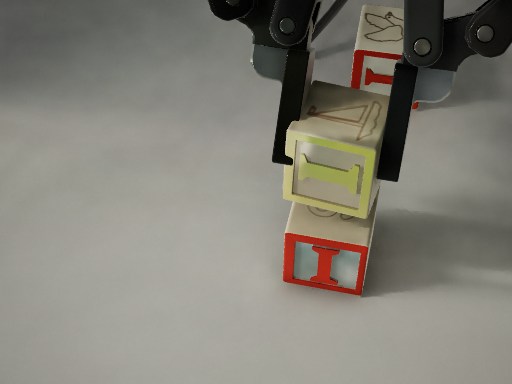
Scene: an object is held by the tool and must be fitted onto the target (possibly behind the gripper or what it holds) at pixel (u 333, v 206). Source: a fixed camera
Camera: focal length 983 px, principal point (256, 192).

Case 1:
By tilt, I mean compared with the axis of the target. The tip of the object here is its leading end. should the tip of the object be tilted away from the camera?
yes
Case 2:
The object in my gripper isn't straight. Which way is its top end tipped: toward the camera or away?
Away from the camera.
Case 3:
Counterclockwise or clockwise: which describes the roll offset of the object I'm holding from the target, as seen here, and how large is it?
Clockwise, 6°.
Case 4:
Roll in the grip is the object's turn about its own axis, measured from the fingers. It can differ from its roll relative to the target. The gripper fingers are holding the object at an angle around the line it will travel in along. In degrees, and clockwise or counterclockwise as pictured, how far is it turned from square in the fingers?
6 degrees, clockwise
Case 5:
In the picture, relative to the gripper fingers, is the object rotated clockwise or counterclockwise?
It's rotated clockwise.
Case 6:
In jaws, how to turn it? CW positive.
-6°
